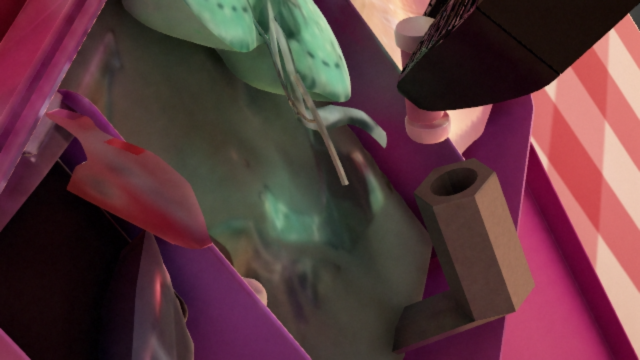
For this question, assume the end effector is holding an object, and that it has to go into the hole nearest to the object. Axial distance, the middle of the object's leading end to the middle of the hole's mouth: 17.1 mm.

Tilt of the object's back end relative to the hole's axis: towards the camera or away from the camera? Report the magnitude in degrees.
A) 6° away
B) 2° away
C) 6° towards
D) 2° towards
C
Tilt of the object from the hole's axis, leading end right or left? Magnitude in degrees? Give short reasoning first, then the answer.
Leading end at [429, 133]
30 mm back along its center line: [424, 37]
If it were straight, that would be at [394, 39]
The difference has a component of 28.4 px right
At about 3.76 px/mm, that's 28.4 / 3.76 = 7.6 mm
Its back end leans asin(7.6 / 30) = 15° that way, so its leading end points left
=> left, 15°
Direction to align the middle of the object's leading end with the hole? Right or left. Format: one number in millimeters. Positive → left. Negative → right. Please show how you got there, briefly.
Leading end at [429, 133], hole at [453, 181]
Gap along the axis ≈ 17.1 mm
Pushed straight in, it lands at [447, 183]
Its miss has a component of 6.3 px left
Scale that way ≈ 3.56 px/mm
Offset = 6.3 / 3.56 = 1.8 mm
=> -1.8
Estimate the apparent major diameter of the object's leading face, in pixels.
45 px
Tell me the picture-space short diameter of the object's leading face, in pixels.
24 px
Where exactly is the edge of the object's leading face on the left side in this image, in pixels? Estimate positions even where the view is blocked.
[406, 136]
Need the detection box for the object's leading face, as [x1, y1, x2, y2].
[406, 121, 451, 145]
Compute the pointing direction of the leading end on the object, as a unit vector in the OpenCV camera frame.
[0.08, 0.83, 0.55]
